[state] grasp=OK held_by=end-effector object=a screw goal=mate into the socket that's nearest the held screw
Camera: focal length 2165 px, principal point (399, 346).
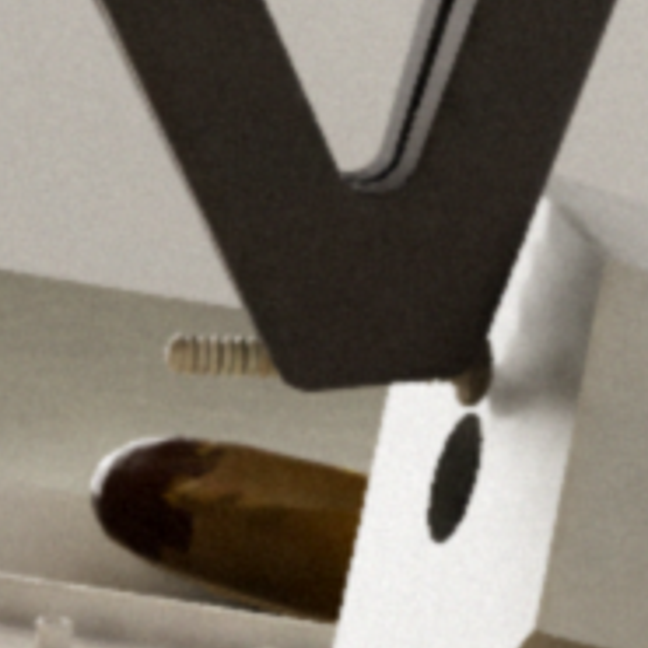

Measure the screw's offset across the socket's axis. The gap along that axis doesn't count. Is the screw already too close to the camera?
Yes
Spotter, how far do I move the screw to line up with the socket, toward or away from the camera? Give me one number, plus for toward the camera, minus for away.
-3 mm
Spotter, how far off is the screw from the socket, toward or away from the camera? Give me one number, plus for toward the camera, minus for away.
+3 mm
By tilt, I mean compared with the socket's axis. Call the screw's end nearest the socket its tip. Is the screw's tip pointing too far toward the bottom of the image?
No
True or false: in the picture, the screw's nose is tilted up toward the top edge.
True
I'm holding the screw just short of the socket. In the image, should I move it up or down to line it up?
down
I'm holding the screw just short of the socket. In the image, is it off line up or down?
up
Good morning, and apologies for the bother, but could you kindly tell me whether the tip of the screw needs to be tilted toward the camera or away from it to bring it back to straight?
Away
